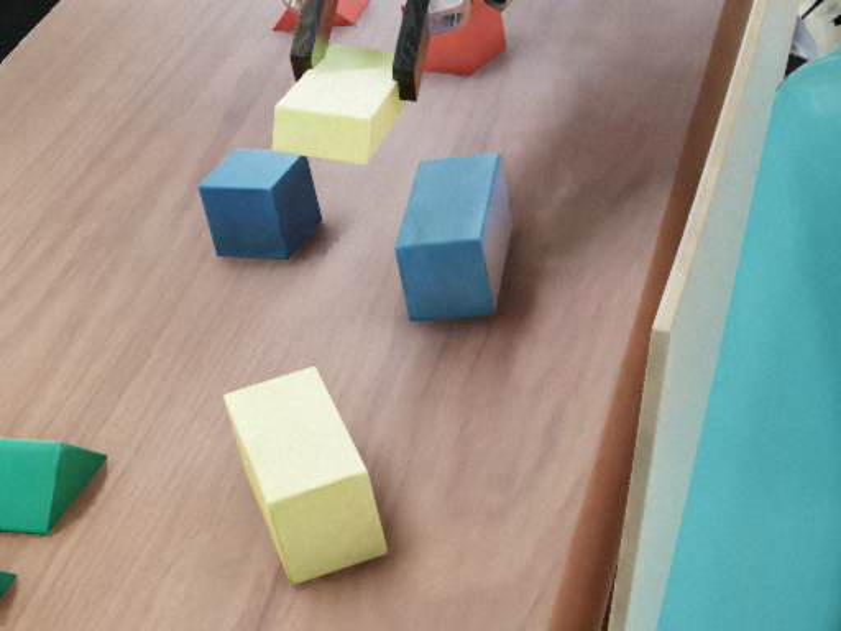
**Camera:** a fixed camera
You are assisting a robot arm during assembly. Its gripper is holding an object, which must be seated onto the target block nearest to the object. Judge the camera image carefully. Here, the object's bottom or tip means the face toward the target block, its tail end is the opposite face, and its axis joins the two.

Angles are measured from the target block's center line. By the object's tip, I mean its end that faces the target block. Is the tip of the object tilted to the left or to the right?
The tip is tilted to the left.
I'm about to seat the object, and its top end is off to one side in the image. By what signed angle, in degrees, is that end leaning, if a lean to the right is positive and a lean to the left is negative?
17°
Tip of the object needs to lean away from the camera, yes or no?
Yes
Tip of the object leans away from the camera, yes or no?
No
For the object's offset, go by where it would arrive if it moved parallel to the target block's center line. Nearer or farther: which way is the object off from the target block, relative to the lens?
Nearer
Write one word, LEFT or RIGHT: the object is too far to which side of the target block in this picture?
LEFT
